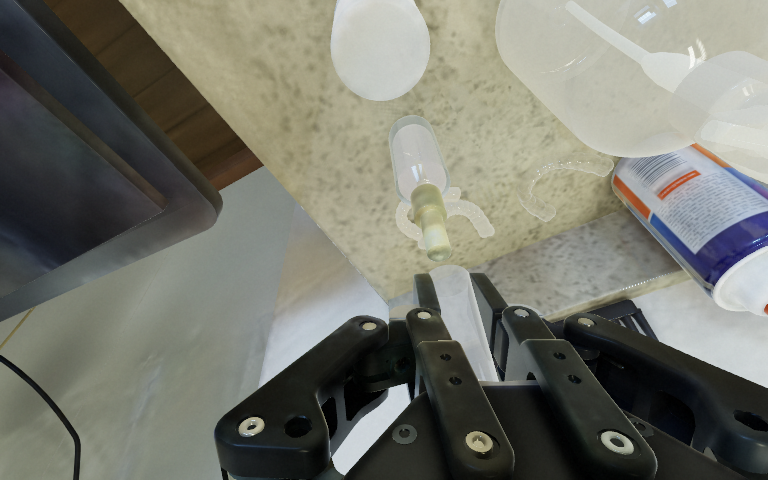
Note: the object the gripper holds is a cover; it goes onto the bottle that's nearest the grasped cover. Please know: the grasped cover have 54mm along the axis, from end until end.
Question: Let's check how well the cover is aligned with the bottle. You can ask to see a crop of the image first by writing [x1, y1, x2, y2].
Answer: [380, 220, 520, 360]
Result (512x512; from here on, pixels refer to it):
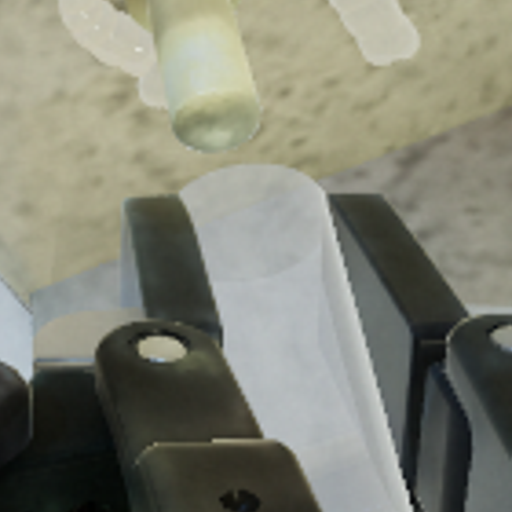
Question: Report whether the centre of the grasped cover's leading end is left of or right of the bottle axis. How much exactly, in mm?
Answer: 0.4 mm right
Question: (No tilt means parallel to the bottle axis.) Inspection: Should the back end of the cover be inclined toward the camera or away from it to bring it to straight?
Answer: The back end should be inclined 2.8° away from the camera.
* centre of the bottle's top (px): [217, 124]
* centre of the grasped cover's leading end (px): [244, 224]
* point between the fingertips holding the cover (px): [247, 268]
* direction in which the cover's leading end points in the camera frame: [-0.02, -0.63, 0.78]
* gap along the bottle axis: 15.9 mm
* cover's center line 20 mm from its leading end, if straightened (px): [276, 354]
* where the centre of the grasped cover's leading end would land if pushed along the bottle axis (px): [223, 136]
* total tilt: 2.9 degrees
